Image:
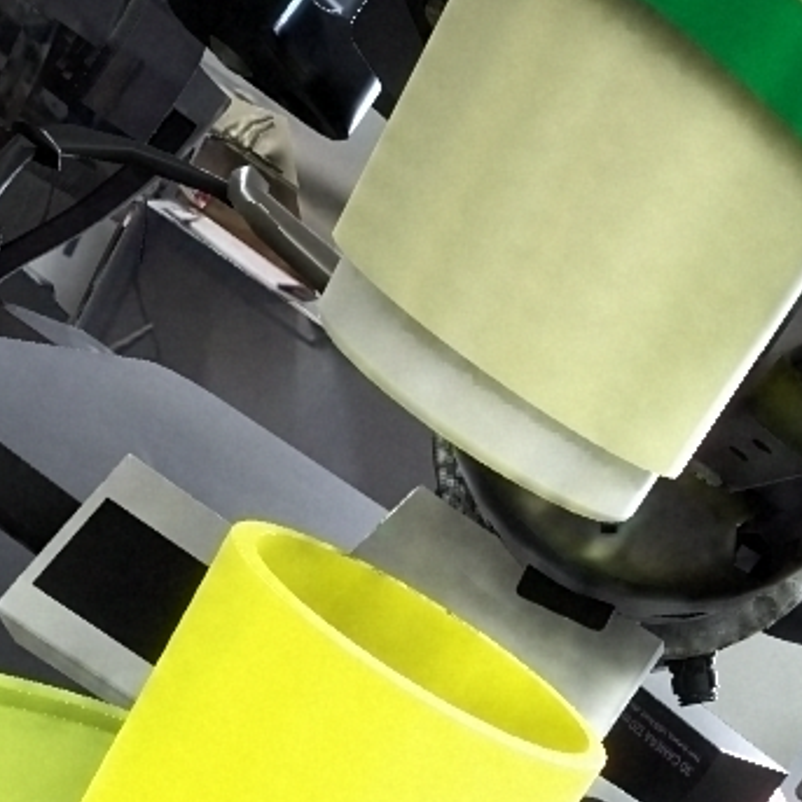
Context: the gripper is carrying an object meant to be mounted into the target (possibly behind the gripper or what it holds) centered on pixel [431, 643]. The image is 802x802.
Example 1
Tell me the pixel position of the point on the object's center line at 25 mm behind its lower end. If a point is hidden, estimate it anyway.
(684, 68)
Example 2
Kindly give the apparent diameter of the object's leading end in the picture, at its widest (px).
376 px
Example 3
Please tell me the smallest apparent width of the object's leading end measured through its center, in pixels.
67 px
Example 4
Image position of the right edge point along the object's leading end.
(627, 521)
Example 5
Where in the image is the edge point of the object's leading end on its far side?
(498, 397)
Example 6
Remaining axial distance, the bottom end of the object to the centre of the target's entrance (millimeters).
15 mm
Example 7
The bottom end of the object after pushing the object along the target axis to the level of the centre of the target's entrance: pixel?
(369, 601)
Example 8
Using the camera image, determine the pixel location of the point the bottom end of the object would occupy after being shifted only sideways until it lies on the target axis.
(542, 464)
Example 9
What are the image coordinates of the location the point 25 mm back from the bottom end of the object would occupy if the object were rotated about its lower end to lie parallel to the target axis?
(682, 81)
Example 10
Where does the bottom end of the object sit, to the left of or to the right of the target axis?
Left
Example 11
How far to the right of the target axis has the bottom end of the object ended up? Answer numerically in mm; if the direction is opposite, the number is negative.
-5
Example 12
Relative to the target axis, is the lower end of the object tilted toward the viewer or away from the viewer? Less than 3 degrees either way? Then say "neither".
Away
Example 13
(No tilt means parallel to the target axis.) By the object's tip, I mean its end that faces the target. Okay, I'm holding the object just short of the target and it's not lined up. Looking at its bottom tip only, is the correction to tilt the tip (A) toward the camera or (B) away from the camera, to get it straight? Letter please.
A
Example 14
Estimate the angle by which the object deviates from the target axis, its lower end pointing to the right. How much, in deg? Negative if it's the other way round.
0
